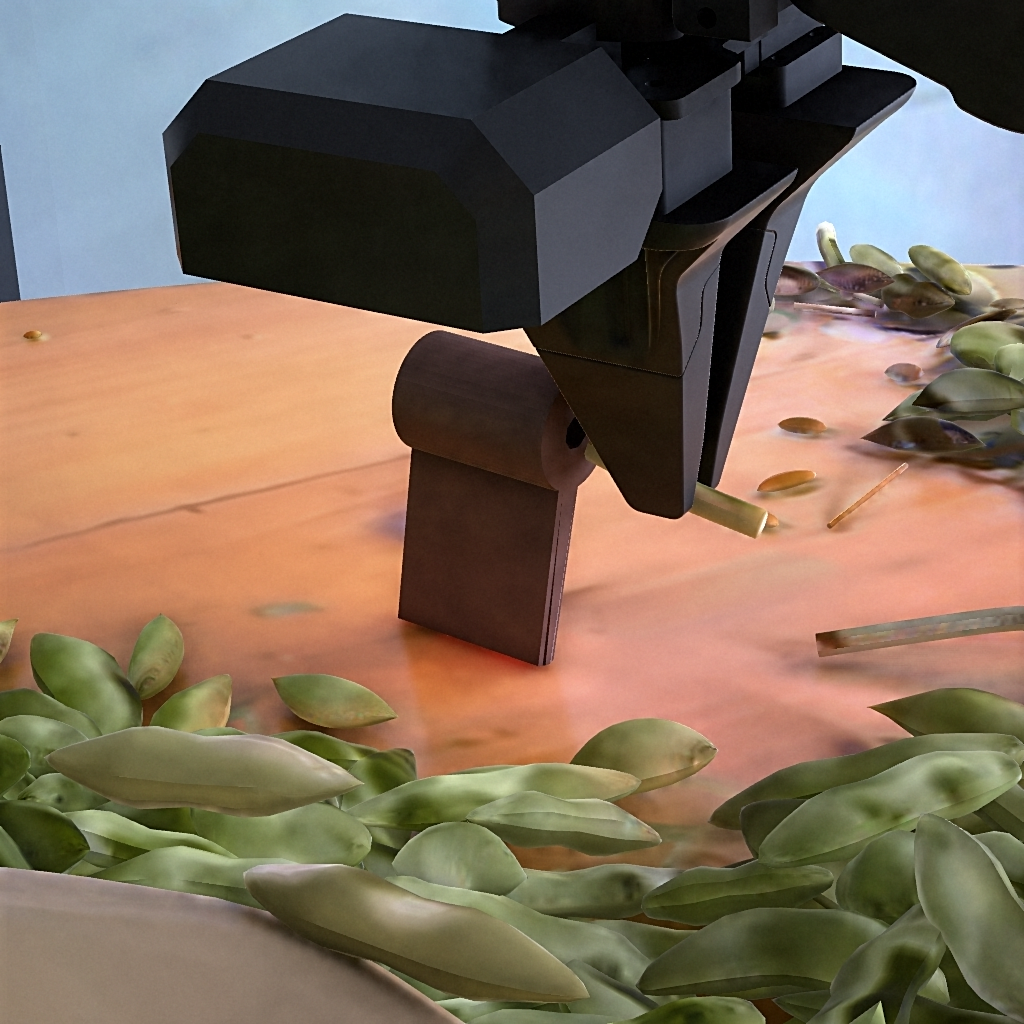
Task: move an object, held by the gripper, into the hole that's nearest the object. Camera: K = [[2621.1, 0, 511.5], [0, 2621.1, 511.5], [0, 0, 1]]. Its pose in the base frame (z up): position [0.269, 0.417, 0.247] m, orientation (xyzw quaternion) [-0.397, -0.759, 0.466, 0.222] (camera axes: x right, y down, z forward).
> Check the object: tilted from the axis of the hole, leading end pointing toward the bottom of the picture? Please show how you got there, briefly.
Leading end at (592, 446)
30 mm back along its center line: (738, 514)
If it were straight, that would be at (736, 487)
The difference has a component of 25.7 px toward the bottom of the picture
At about 5.81 px/mm, that's 25.7 / 5.81 = 4.4 mm
Its rear end leans asin(4.4 / 30) = 8° that way, so its leading end points toward the top of the picture
=> No
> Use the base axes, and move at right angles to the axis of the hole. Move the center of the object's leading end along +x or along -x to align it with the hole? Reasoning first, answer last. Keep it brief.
Move toward the bottom of the picture ≈ -1.7 mm, along [0.52, 0.00, -0.86]
Move to the far side ≈ -3.6 mm, along [-0.86, 0.00, -0.52]
x: -1.7 × 0.52 + -3.6 × -0.86 = 2.2 mm
=> +x
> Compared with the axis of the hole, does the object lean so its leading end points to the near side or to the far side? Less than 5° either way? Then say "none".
Near side
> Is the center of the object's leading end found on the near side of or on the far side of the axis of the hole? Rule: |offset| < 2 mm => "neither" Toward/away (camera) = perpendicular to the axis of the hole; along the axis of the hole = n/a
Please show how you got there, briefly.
Leading end at (592, 446), hole at (576, 431)
Gap along the axis ≈ 1.7 mm
Pushed straight in, it lands at (584, 443)
Its miss has a component of 10.5 px to the far side
Scale that way ≈ 2.91 px/mm
Offset = 10.5 / 2.91 = 3.6 mm
=> Far side
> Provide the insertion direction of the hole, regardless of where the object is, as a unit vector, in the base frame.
[0.00, -1.00, 0.00]
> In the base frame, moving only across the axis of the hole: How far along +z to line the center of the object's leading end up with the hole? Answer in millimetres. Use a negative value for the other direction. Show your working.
Move toward the bottom of the picture ≈ -1.7 mm, along [0.52, 0.00, -0.86]
Move to the far side ≈ -3.6 mm, along [-0.86, 0.00, -0.52]
z: -1.7 × -0.86 + -3.6 × -0.52 = 3.3 mm
=> 3.3
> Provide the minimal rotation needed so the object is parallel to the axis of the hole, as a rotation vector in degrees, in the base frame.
[12, 0, -4]
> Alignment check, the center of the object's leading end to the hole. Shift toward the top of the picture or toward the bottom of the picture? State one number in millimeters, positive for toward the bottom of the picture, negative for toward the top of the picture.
-1.7
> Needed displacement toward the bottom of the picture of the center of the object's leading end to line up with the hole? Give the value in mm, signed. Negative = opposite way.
-1.7
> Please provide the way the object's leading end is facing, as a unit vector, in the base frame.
[0.06, -0.98, 0.21]
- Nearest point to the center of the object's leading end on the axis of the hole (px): (584, 433)
